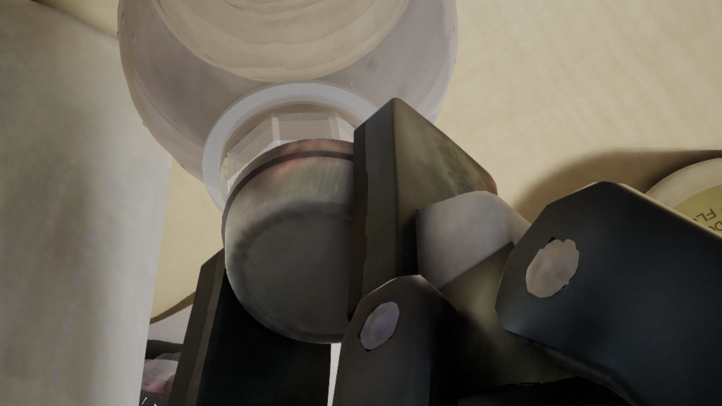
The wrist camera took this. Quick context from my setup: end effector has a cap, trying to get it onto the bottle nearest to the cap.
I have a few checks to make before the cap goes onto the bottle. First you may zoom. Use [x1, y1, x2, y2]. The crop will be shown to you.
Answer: [190, 20, 500, 330]
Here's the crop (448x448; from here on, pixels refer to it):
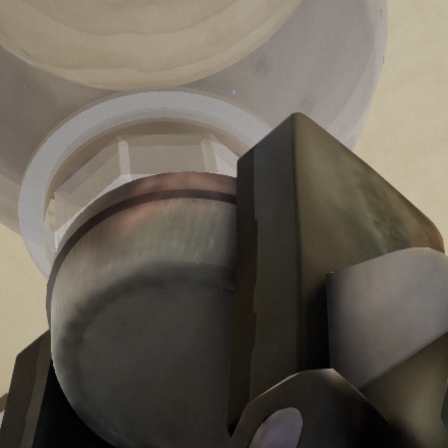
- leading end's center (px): (197, 299)
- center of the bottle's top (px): (167, 266)
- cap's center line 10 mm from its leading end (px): (190, 363)
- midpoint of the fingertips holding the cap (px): (219, 282)
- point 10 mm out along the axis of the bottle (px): (174, 330)
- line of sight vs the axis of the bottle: 39°
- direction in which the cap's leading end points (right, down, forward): [0.03, -0.58, 0.81]
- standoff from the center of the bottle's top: 5.5 mm
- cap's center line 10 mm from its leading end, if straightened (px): (206, 367)
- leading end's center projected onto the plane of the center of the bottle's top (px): (192, 265)

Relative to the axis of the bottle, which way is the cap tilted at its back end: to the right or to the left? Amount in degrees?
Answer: left, 8°

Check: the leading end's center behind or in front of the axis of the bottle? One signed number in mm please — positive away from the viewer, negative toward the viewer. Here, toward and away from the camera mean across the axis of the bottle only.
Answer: 0.3

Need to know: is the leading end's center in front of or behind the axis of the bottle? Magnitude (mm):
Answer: behind, 0.3 mm

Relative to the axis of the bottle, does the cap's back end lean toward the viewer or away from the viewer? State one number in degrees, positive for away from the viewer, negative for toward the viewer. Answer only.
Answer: -4
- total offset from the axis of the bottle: 2.6 mm
